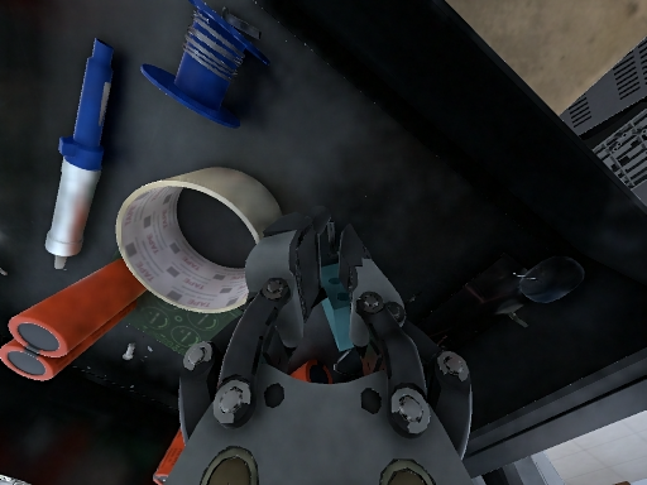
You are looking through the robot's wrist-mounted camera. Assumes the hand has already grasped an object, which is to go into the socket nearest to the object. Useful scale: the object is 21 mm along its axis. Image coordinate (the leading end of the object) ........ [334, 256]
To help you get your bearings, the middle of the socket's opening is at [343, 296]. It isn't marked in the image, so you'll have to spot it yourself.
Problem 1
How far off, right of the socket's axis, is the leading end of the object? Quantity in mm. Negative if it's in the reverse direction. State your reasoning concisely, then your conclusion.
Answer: Leading end at [334, 256], socket at [343, 296]
Gap along the axis ≈ 29.3 mm
Pushed straight in, it lands at [339, 296]
Its miss has a component of 3.6 px left
Scale that way ≈ 1.57 px/mm
Offset = 3.6 / 1.57 = 2.3 mm
Final answer: -2.3
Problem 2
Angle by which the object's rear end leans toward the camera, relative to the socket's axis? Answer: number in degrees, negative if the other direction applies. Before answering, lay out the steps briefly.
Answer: Leading end at [334, 256]
20 mm back along its center line: [330, 223]
If it were straight, that would be at [330, 224]
The difference has a component of 1.0 px away from the camera
At about 0.62 px/mm, that's 1.0 / 0.62 = 1.6 mm
Its rear end leans asin(1.6 / 20) = 5° that way, so its leading end points toward the camera
Final answer: -5
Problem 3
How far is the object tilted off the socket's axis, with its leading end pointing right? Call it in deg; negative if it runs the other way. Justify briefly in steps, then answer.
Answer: Leading end at [334, 256]
20 mm back along its center line: [330, 223]
If it were straight, that would be at [330, 224]
The difference has a component of 0.8 px right
At about 1.81 px/mm, that's 0.8 / 1.81 = 0.4 mm
Its rear end leans asin(0.4 / 20) = 1° that way, so its leading end points left
Final answer: -1
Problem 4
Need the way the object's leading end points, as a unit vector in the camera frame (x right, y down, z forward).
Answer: [0.11, 0.93, 0.34]
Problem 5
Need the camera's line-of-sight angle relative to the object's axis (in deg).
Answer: 66 deg
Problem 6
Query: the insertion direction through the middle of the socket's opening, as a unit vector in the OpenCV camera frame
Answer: [0.14, 0.90, 0.41]
